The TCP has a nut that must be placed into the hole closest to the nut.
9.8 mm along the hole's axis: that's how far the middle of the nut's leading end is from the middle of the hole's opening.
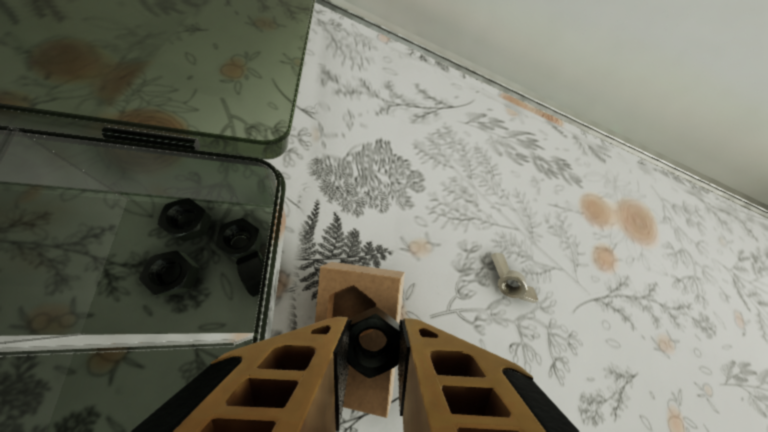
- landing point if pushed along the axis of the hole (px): (379, 324)
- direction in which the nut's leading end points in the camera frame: [-0.01, 0.09, 1.00]
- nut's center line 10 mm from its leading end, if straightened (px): (365, 348)
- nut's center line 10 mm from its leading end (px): (372, 346)

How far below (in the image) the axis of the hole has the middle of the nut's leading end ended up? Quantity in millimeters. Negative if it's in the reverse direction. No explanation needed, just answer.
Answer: +3.6
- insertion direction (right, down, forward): [0.19, 0.01, 0.98]

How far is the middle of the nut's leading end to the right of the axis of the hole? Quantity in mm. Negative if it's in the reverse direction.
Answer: +11.5
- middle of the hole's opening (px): (350, 312)

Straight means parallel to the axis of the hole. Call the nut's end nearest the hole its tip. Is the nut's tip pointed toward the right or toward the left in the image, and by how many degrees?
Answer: Toward the left, 11.6°

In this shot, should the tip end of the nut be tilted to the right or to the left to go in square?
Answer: It should be tilted to the right.
